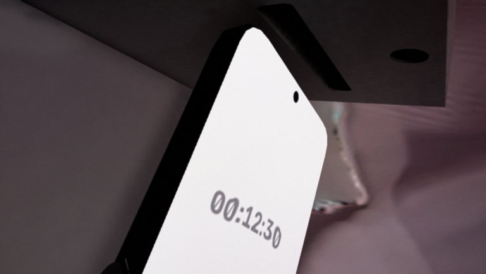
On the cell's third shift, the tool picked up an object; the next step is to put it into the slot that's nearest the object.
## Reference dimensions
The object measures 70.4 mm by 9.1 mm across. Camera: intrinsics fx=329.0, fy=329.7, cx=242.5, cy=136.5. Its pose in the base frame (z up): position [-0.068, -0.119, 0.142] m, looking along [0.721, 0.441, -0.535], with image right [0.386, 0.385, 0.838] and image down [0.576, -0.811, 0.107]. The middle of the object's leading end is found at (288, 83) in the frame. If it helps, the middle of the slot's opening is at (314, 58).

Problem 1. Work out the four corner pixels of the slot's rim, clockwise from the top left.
(253, 6), (290, 2), (352, 91), (327, 90)
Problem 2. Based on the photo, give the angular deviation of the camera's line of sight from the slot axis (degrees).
67.9
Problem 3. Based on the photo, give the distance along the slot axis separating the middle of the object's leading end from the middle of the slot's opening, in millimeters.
11.4
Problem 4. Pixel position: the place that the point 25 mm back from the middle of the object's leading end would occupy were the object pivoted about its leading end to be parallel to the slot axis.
(275, 151)
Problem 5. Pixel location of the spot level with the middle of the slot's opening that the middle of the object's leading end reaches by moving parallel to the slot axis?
(294, 54)
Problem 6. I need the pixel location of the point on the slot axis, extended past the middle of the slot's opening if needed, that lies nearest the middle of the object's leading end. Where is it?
(308, 88)
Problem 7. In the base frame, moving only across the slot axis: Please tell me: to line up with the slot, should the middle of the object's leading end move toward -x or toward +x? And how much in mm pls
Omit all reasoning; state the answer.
3.8 mm +x
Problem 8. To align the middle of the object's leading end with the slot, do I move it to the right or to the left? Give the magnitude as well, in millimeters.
7.4 mm right
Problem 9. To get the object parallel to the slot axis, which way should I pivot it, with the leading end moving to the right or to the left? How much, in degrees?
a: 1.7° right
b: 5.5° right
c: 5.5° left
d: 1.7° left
c
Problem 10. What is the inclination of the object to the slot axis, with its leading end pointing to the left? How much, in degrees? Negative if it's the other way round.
-5.5
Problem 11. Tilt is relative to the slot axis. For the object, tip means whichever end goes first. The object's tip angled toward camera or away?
away
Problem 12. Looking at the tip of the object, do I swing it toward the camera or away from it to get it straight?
Toward
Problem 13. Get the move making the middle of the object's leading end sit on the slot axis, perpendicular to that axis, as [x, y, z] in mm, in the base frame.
[3.8, 1.6, 6.3]
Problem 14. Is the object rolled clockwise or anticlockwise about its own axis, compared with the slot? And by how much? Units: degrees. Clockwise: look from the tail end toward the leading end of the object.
6.0° anticlockwise
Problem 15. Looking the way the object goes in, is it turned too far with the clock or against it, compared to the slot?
Against it
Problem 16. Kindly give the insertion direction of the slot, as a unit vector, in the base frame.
[-0.40, 0.92, 0.00]
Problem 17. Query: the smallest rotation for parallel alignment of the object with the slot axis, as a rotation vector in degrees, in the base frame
[2, 1, 17]
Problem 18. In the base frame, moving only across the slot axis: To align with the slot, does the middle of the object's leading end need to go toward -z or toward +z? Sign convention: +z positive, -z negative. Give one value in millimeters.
6.3
